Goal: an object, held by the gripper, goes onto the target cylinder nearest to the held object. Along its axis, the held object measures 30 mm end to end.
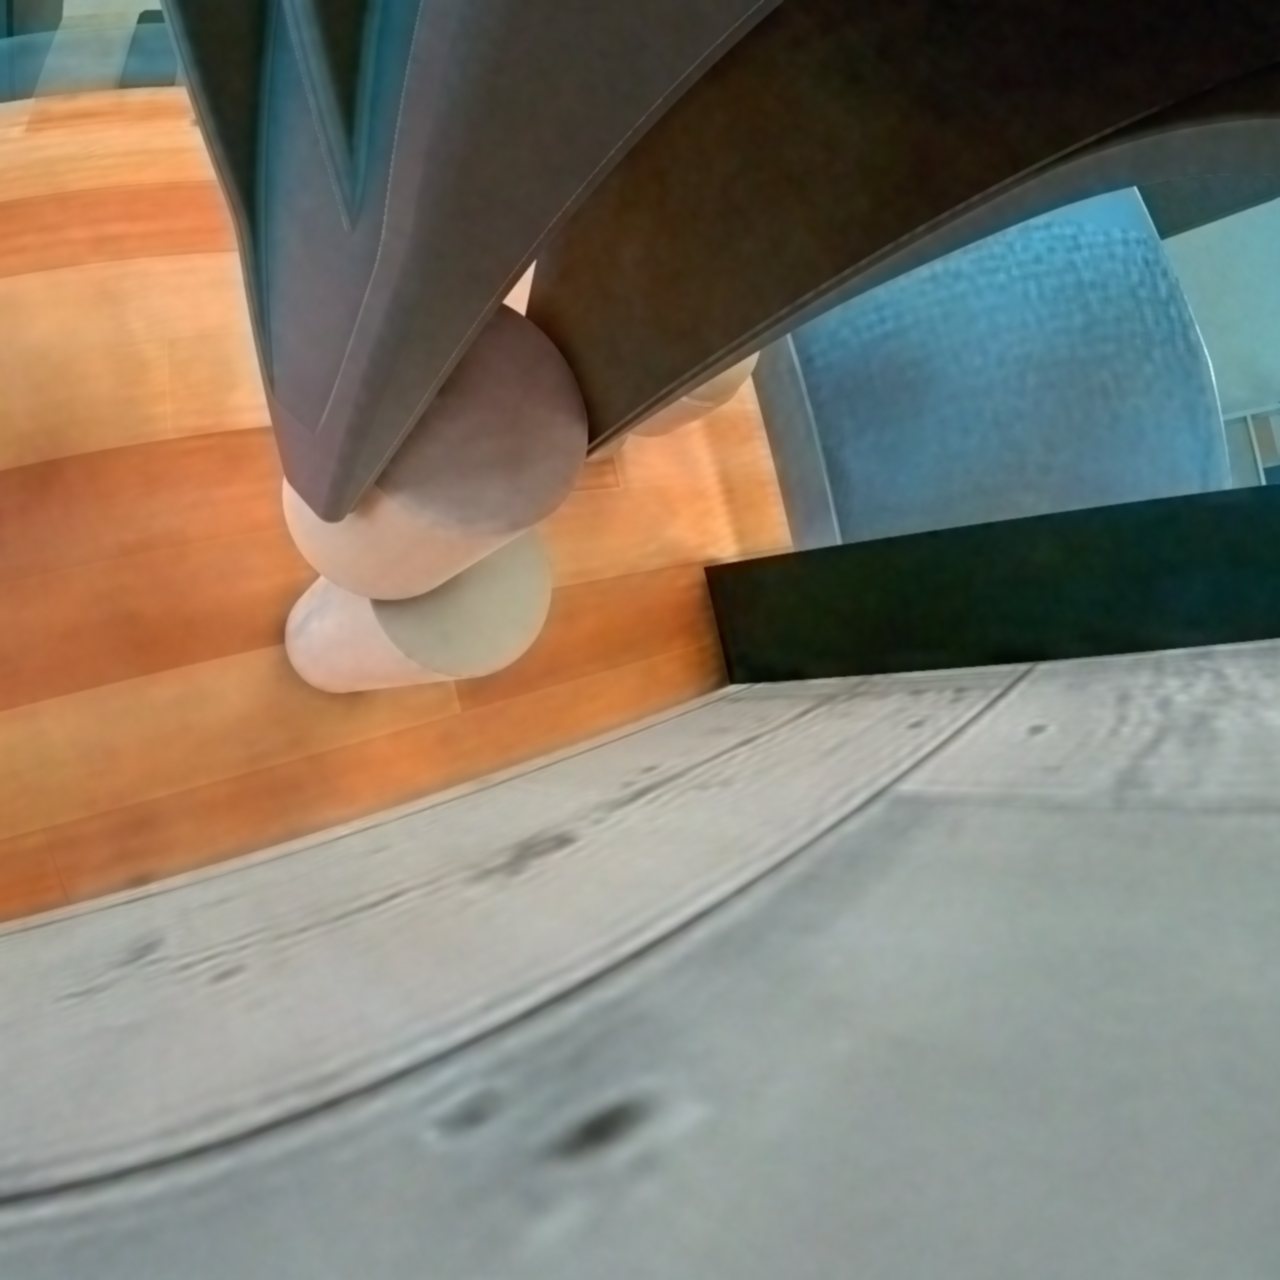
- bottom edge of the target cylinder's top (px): x=461, y=678
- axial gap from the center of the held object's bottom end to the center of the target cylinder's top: 2 mm
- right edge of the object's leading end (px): x=478, y=513
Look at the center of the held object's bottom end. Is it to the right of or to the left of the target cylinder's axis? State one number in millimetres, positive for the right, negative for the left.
-13
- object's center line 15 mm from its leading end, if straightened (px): x=420, y=460
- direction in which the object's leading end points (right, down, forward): [-0.62, 0.16, 0.77]
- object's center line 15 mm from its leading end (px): x=422, y=453
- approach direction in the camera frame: [-0.61, 0.10, 0.79]
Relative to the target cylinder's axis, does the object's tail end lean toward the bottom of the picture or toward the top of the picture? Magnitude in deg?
up, 3.6°
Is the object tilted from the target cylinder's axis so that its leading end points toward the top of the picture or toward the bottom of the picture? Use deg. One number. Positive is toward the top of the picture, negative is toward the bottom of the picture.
-3.6
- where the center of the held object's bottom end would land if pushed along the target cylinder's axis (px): x=381, y=500
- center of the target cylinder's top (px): x=464, y=574
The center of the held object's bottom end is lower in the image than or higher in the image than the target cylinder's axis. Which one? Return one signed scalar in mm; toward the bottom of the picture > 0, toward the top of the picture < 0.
-9
